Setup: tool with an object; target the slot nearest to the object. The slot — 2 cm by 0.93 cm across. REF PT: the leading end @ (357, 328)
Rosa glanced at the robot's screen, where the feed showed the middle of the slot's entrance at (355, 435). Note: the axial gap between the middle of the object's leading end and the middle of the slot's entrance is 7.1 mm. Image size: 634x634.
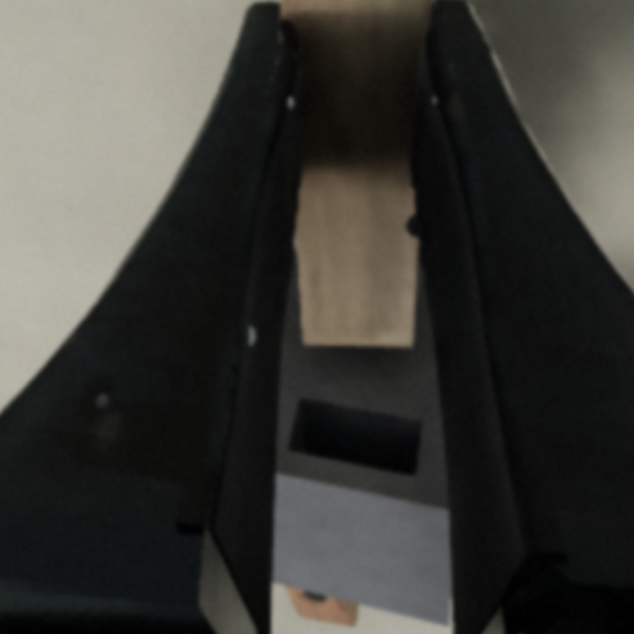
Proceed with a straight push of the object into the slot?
Not yet. Twist the object 11 degrees clockwise, as seen from its rear end. Shift the object 1 mm to the left and 15 mm toward the viewer. Then push it straight in.

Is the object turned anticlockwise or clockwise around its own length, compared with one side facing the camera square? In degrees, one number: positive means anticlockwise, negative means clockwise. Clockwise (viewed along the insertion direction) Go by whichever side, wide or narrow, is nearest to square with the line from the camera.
1
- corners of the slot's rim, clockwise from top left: (299, 397), (422, 420), (415, 476), (287, 450)
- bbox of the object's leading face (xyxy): [303, 308, 413, 348]
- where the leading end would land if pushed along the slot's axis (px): (358, 353)
